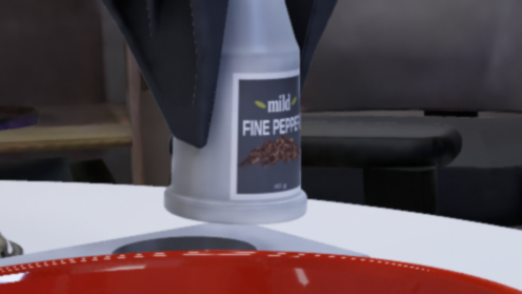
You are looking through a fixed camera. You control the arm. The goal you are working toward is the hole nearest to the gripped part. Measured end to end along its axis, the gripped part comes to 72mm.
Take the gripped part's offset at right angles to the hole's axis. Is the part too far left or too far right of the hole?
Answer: right
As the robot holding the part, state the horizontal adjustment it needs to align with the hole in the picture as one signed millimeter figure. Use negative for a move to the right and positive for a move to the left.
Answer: +16.9 mm
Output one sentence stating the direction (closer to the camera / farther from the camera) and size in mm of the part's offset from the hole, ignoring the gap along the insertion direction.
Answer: The part is 8.2 mm closer to the camera.
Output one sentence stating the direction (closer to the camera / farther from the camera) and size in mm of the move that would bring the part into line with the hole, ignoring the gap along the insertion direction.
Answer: Move it 8.2 mm farther from the camera.
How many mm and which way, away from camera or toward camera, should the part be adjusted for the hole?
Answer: 8.2 mm away from the camera.
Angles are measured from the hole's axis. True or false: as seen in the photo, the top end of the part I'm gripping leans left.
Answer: False
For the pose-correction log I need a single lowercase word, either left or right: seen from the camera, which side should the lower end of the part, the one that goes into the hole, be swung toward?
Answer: right
